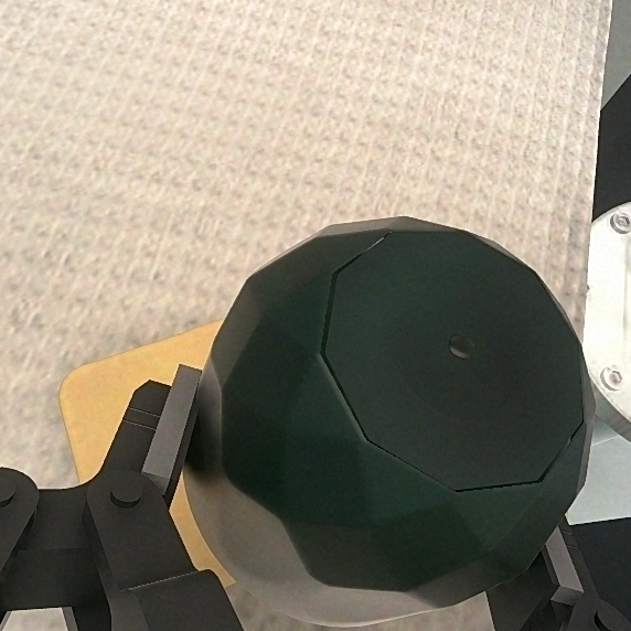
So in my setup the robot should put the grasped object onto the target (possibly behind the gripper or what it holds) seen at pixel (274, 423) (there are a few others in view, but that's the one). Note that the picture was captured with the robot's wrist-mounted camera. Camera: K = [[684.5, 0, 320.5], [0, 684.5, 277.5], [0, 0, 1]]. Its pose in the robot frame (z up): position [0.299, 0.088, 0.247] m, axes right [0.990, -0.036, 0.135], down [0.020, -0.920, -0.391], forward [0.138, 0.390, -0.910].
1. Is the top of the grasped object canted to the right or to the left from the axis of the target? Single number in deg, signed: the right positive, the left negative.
7.5
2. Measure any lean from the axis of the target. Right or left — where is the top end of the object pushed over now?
It is pushed over to the right.
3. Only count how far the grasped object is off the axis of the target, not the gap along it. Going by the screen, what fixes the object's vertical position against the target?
Bring it higher
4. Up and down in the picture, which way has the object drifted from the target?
Down
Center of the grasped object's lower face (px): x=340, y=451
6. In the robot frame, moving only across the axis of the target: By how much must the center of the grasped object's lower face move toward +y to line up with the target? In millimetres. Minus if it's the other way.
14
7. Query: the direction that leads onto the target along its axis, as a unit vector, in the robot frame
[0.00, 0.00, -1.00]
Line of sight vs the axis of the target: 11.9°
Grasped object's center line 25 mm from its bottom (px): x=374, y=420
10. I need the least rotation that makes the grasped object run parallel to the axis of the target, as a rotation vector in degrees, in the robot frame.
[5, -8, 0]
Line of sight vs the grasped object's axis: 22.4°
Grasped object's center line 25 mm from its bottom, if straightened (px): x=359, y=431
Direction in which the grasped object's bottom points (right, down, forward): [-0.26, 0.47, 0.84]
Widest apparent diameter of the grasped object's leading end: 323 px
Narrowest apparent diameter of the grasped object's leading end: 294 px
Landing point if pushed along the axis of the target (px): x=320, y=471
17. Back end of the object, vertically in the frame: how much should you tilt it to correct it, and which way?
5.7°, down
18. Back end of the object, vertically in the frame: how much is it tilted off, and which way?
5.7°, up
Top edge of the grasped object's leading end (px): x=334, y=310
